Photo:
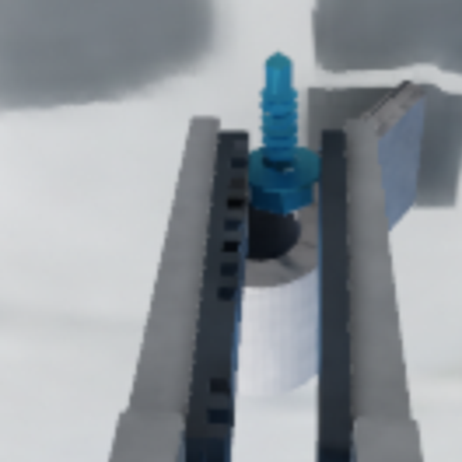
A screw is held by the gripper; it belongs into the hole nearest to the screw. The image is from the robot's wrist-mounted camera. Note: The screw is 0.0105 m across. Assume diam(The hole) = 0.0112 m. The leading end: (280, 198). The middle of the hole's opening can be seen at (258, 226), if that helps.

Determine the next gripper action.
Tilt the screw's rear end 17° closer to the camera, pivoting on its leading end. Move the screw 3 mm left and 1 mm farther from the camera. Then guide it straight in.
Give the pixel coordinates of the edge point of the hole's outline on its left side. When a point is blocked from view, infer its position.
(215, 227)
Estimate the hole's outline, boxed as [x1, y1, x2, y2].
[215, 193, 301, 261]
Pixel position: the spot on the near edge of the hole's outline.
(259, 261)
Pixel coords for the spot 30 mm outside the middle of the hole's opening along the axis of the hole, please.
(253, 60)
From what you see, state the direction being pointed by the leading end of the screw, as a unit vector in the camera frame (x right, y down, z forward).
[0.02, 0.81, 0.58]
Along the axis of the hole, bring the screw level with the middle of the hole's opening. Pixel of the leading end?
(281, 229)
